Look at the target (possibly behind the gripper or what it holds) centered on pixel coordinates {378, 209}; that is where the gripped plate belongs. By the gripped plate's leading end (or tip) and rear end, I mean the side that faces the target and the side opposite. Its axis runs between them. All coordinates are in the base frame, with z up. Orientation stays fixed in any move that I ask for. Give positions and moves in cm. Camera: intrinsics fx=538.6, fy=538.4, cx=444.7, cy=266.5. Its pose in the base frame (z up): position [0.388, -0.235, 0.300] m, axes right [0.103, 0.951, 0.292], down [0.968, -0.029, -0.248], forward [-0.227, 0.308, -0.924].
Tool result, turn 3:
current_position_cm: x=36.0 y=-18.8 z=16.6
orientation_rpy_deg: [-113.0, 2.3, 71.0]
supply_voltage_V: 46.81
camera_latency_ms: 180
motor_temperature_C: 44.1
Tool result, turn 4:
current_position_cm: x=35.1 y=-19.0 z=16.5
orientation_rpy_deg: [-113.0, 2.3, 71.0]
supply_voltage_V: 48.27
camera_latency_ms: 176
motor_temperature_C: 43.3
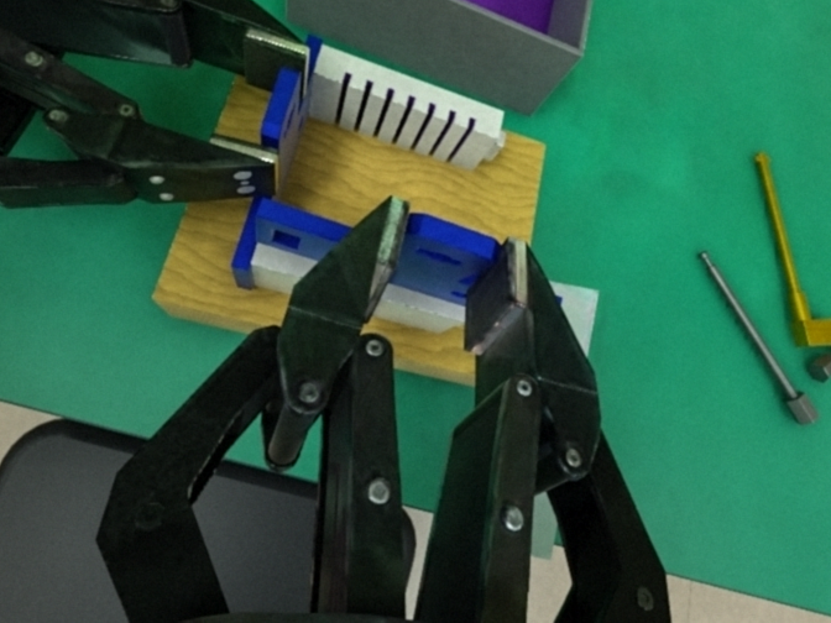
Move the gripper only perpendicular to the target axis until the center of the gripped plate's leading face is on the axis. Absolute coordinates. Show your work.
Now at x=35.1 y=-19.0 z=16.5
Move by x=-4.0 y=0.3 z=0.0
x: 35.1 - 4.0 = 31.1
y: -19.0 + 0.3 = -18.7
z: 16.5 + 0.0 = 16.5
Answer: x=31.1 y=-18.7 z=16.5
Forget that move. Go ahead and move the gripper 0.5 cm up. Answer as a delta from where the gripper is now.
x=0.0 y=0.0 z=0.5
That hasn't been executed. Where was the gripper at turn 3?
x=36.0 y=-18.8 z=16.6
